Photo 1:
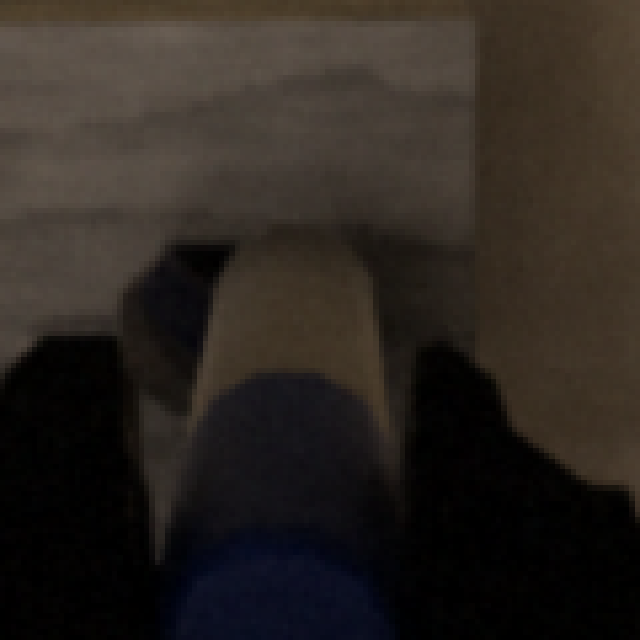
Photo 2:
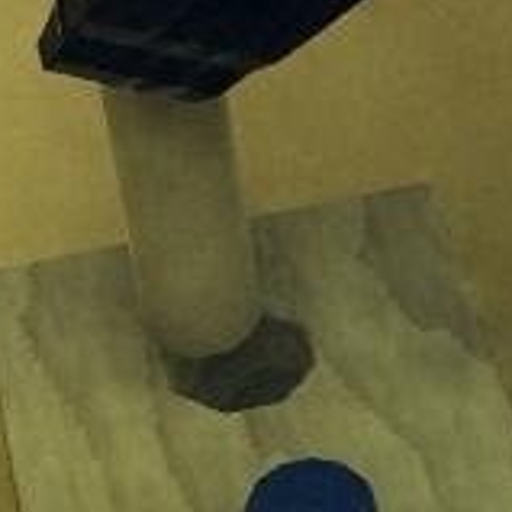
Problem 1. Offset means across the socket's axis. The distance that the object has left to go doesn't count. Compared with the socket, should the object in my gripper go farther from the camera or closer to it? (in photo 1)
It should go farther from the camera.
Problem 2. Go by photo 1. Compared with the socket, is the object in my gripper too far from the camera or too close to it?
It's too close to the camera.
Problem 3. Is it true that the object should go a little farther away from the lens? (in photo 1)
Yes
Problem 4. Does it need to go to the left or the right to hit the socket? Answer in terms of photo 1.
left
